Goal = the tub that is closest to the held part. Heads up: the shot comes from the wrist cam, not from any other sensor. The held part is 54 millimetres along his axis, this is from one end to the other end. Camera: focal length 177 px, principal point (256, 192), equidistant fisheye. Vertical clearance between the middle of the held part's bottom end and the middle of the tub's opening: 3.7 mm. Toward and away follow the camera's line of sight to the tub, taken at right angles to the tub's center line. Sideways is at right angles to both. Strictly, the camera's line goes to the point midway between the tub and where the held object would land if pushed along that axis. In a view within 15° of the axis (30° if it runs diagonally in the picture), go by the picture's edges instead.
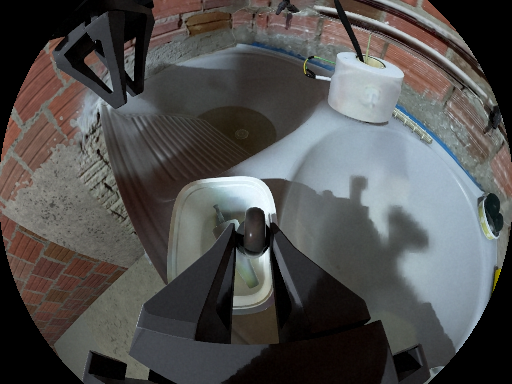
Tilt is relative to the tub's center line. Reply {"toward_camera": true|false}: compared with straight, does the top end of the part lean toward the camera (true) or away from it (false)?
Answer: {"toward_camera": true}
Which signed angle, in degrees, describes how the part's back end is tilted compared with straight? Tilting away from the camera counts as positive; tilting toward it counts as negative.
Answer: -5.6°
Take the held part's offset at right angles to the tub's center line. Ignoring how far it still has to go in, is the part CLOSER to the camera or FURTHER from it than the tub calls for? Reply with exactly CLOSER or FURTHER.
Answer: CLOSER
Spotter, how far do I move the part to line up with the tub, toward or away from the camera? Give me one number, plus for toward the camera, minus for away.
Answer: -15.0 mm
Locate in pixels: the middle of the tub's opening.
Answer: (220, 239)
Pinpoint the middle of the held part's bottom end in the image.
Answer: (251, 243)
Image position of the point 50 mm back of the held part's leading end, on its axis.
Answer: (255, 227)
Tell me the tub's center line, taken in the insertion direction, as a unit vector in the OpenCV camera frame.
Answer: [0.02, 0.49, 0.87]
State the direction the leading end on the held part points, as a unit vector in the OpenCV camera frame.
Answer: [-0.05, 0.43, 0.90]
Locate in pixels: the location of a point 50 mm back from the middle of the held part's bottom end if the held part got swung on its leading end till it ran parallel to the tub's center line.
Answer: (247, 219)
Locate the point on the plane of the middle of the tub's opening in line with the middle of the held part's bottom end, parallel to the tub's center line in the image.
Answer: (252, 244)
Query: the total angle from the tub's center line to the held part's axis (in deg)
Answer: 5.7 deg
